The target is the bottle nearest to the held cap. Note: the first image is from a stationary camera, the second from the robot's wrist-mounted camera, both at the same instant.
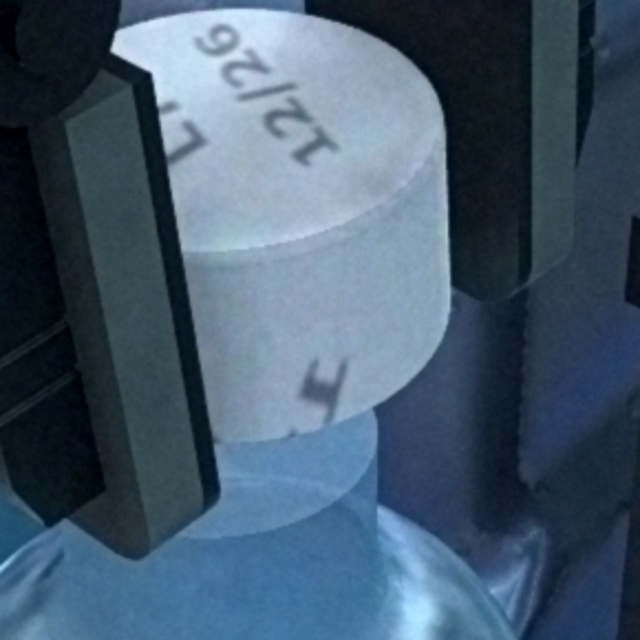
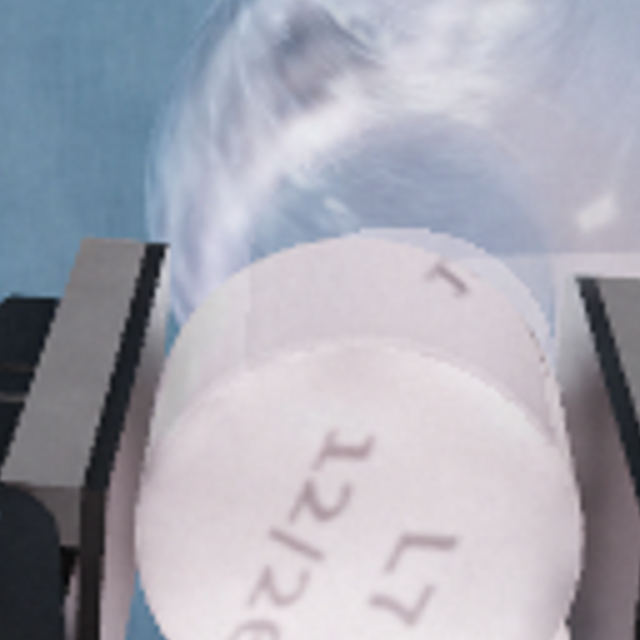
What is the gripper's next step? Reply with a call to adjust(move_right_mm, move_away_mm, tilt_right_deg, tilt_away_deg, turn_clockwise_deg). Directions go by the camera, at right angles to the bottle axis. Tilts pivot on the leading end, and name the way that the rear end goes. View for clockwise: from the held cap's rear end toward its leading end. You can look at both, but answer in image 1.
adjust(-2.6, -1.5, 3, 3, 0)
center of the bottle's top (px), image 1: (216, 432)
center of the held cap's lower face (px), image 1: (242, 308)
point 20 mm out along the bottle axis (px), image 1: (201, 216)
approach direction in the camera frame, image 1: [-0.04, 0.74, 0.67]
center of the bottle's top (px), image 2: (402, 368)
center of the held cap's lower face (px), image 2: (357, 425)
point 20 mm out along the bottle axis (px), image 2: (386, 502)
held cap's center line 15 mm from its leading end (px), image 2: (356, 535)
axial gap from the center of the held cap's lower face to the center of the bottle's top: 10.7 mm
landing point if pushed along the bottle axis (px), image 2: (367, 358)
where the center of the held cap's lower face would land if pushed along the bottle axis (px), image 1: (248, 419)
